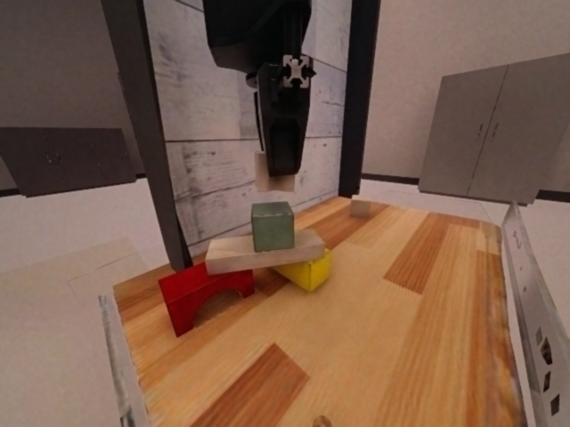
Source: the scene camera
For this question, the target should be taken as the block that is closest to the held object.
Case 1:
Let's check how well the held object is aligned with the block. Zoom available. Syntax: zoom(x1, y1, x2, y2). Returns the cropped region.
zoom(220, 140, 320, 240)
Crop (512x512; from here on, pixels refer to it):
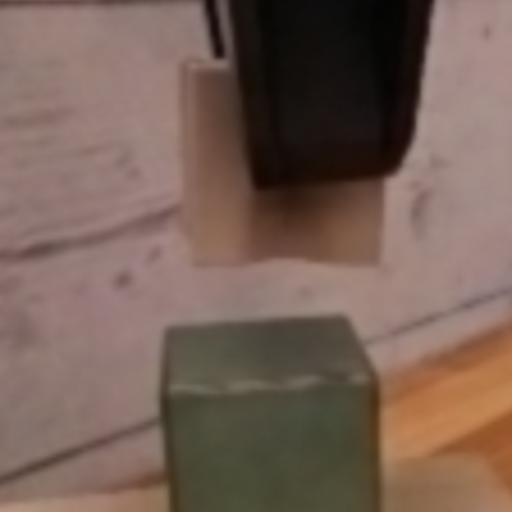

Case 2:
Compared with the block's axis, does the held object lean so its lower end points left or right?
left

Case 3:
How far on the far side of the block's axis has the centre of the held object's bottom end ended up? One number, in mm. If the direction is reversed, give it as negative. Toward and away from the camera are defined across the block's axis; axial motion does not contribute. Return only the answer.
-1.8

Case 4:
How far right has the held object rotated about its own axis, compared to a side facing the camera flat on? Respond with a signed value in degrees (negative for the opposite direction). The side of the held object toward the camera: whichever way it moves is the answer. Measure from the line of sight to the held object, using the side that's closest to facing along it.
7.4

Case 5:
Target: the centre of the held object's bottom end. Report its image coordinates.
(275, 246)

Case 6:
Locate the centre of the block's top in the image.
(262, 346)

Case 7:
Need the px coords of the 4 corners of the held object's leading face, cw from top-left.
(182, 229), (346, 228), (382, 265), (189, 267)

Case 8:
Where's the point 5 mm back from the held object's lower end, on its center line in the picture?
(276, 210)

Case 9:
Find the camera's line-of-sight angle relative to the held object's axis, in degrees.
77.8

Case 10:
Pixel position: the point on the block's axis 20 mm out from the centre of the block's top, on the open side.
(255, 211)

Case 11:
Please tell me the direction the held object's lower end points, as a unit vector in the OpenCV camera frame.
[-0.03, 0.94, 0.34]

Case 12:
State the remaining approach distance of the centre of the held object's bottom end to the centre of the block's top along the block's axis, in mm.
15.3 mm

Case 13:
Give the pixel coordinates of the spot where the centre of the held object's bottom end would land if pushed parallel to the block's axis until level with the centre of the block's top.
(281, 349)

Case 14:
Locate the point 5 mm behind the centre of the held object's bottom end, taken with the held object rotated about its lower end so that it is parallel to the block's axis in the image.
(274, 211)

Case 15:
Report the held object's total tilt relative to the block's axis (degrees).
3.8
